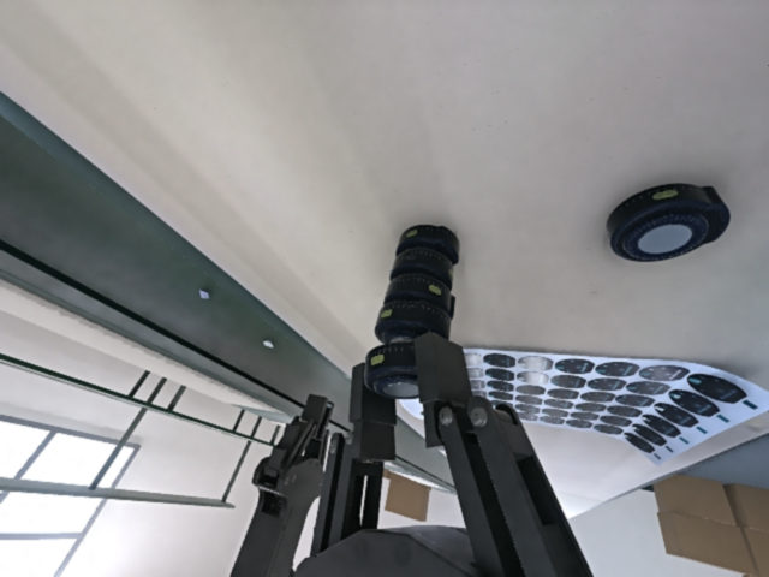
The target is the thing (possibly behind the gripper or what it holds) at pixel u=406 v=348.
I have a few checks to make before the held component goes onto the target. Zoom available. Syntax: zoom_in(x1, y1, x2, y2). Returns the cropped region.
zoom_in(360, 300, 490, 430)
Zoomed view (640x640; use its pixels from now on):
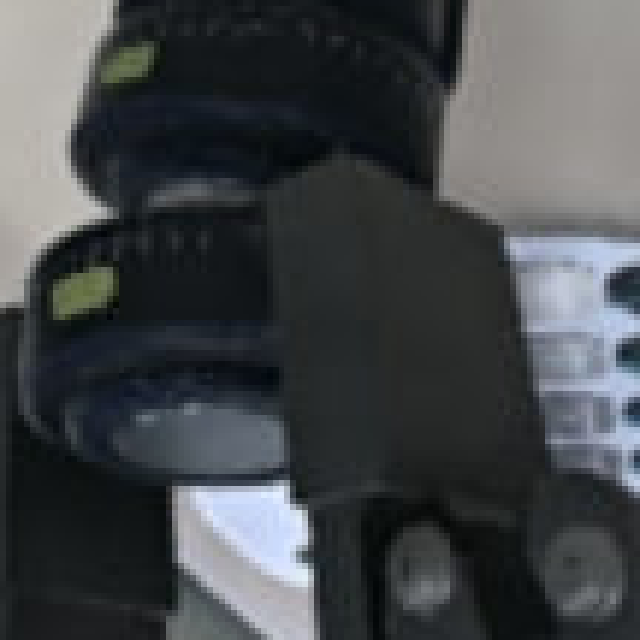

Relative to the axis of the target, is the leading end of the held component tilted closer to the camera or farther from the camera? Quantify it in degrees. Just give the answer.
4° farther

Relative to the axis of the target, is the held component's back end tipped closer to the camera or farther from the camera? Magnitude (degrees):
4° closer

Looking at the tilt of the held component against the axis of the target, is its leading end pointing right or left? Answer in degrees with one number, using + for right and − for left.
-11

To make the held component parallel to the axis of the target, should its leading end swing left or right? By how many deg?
11° right

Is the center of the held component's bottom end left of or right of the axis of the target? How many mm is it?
0 mm
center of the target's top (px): (228, 234)
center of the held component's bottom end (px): (220, 286)
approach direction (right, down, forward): [0.23, -0.80, 0.55]
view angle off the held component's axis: 65°
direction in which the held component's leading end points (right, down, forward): [0.03, -0.78, 0.62]
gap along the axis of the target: 5 mm
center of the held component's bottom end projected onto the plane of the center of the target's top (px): (232, 227)
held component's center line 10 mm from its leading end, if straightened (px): (195, 411)
